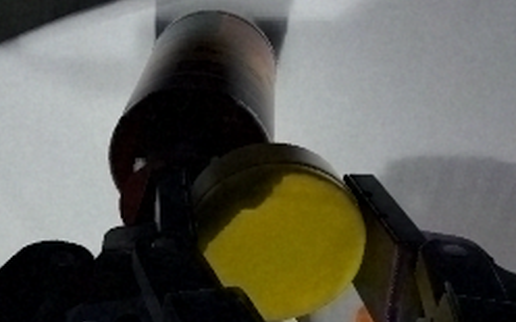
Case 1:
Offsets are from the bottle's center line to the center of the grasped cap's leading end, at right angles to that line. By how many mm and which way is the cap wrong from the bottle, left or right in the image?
21.8 mm right
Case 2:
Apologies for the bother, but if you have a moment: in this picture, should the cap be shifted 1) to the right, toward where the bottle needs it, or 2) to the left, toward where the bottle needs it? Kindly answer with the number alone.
2
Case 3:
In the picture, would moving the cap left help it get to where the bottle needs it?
Yes
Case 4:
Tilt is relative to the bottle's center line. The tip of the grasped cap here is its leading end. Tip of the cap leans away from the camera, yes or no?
Yes
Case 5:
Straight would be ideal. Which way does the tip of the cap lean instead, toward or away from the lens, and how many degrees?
Away from the lens, 4°
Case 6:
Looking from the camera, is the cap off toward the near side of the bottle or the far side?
Near side
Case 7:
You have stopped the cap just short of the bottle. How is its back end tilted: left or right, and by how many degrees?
Right, 10°
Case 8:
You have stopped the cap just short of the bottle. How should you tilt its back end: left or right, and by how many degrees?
Left, 10°
